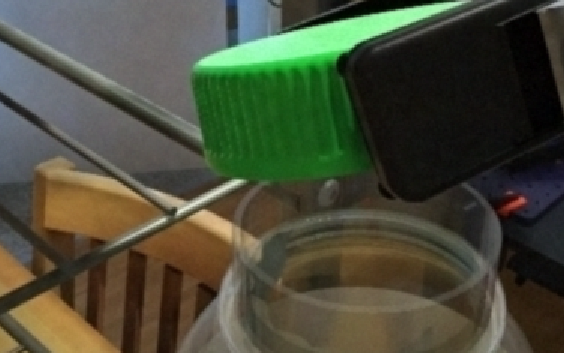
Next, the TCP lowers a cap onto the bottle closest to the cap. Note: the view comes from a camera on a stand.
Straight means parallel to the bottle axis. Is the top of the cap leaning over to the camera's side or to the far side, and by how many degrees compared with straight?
To the far side, 14 degrees.
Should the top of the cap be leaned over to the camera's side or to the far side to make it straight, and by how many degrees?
To the camera's side, 14 degrees.
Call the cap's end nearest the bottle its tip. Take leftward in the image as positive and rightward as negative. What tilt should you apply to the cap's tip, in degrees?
14°
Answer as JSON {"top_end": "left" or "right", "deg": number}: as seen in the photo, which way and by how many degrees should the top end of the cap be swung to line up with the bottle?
{"top_end": "right", "deg": 14}
